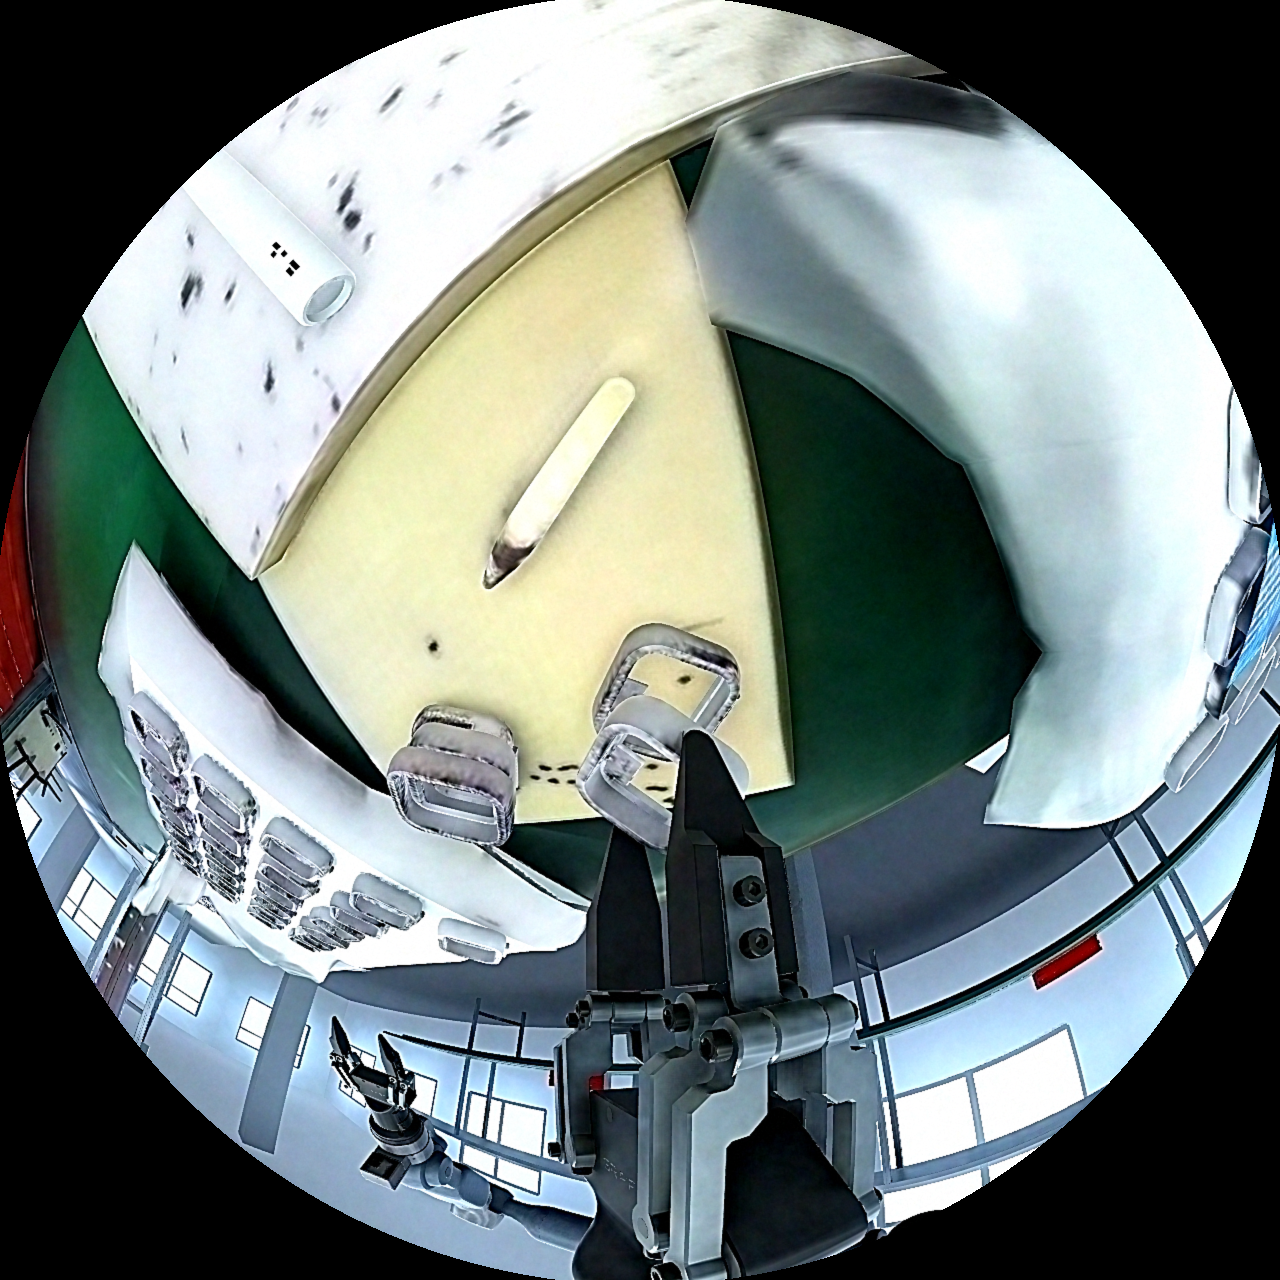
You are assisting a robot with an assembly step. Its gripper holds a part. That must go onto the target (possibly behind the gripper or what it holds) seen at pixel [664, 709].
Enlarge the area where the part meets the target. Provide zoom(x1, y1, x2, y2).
zoom(500, 580, 830, 910)
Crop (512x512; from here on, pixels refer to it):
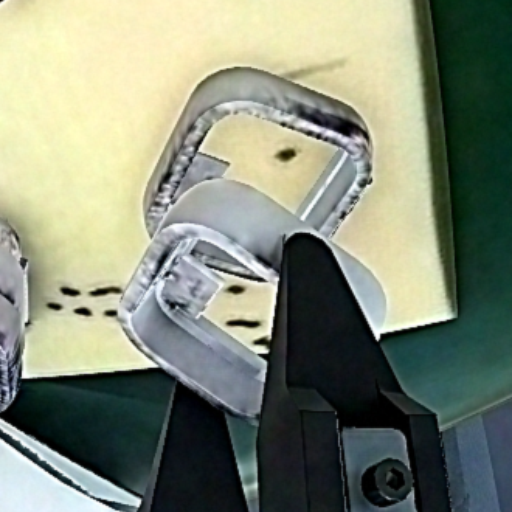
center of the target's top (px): (255, 201)
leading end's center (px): (253, 296)
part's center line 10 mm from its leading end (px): (229, 332)
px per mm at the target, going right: 4.6
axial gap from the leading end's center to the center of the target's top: 26 mm
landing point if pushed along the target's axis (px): (251, 208)
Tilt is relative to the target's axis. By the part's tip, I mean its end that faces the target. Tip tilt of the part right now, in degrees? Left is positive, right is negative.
-27°
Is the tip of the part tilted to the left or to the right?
The tip is tilted to the right.
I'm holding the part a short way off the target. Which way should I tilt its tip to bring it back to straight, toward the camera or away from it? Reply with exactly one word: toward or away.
toward
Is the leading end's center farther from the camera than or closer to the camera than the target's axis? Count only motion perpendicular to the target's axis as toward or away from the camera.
farther
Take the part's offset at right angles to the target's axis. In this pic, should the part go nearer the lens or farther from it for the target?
Nearer
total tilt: 27 degrees
